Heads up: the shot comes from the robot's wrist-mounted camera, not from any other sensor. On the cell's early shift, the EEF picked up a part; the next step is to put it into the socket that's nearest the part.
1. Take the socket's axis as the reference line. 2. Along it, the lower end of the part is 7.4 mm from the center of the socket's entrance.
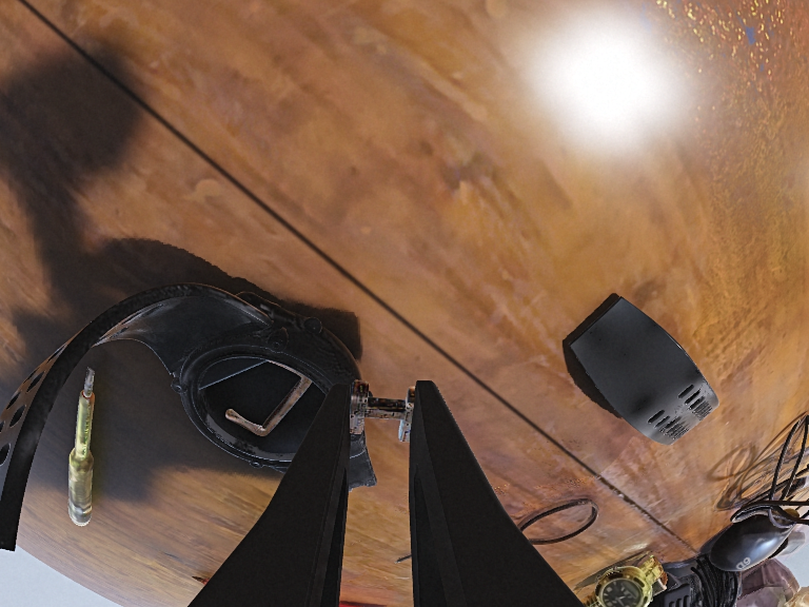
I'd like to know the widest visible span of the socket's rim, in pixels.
146 px

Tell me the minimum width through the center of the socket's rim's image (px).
93 px

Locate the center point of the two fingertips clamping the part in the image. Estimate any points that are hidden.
[381, 400]

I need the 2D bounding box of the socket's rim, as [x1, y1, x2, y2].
[195, 357, 336, 458]

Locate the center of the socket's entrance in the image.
[263, 414]

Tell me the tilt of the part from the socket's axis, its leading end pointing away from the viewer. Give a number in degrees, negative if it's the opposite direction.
0

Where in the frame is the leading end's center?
[384, 406]

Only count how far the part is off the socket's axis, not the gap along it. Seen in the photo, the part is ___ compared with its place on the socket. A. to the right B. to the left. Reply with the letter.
A

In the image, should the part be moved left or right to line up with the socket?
Left

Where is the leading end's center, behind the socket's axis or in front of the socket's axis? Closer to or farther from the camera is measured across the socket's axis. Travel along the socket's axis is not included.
In front

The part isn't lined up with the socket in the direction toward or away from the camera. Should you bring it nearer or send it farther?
Farther

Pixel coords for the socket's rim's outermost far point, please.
[262, 456]

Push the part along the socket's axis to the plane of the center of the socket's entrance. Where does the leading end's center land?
[384, 382]
